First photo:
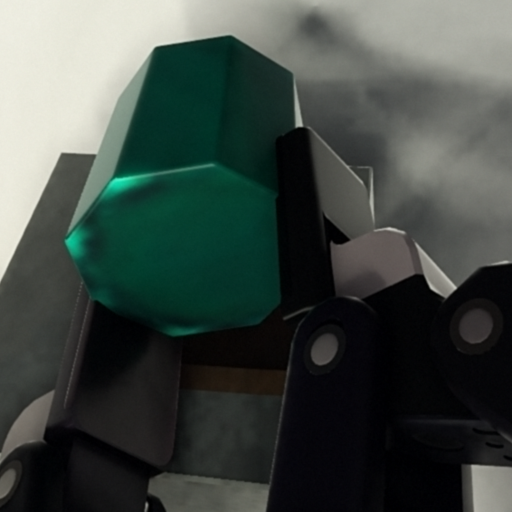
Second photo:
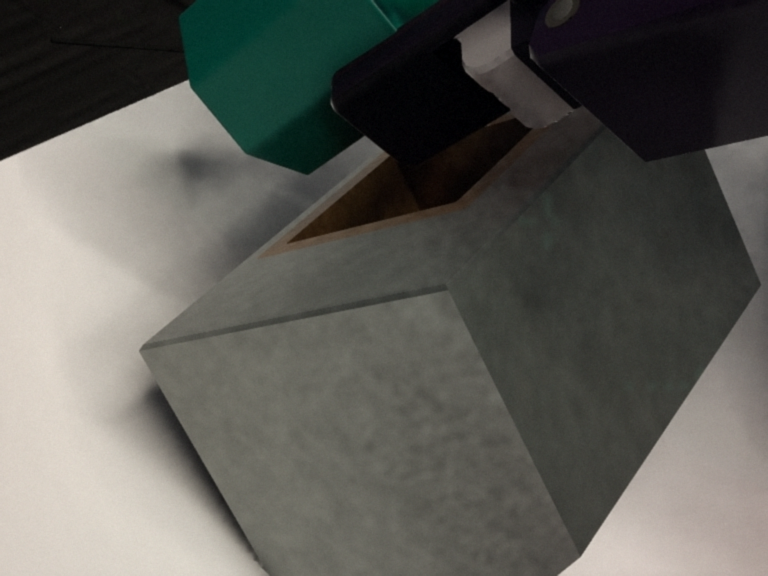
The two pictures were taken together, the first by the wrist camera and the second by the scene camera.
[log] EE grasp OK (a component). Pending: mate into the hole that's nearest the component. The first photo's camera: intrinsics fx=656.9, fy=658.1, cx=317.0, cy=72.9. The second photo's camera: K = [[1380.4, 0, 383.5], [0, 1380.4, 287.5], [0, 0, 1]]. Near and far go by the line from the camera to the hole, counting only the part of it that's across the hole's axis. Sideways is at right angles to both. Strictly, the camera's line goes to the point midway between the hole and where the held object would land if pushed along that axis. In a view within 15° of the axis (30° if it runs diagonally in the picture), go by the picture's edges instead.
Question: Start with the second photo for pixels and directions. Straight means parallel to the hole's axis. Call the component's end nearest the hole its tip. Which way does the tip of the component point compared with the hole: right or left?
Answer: Right

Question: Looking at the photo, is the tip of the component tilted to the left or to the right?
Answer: To the right.

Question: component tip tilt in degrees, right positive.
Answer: 12

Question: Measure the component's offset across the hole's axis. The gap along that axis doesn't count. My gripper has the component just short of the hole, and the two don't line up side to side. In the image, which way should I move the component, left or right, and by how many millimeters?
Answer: Left, 2 mm

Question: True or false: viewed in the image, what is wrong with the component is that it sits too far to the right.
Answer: True

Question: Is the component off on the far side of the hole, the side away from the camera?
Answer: No

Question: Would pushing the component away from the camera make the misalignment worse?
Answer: No

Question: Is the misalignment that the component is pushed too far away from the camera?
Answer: No

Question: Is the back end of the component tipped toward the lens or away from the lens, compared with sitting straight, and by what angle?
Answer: Away from the lens, 4°

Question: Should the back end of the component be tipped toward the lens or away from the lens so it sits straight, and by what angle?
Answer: Toward the lens, 4°
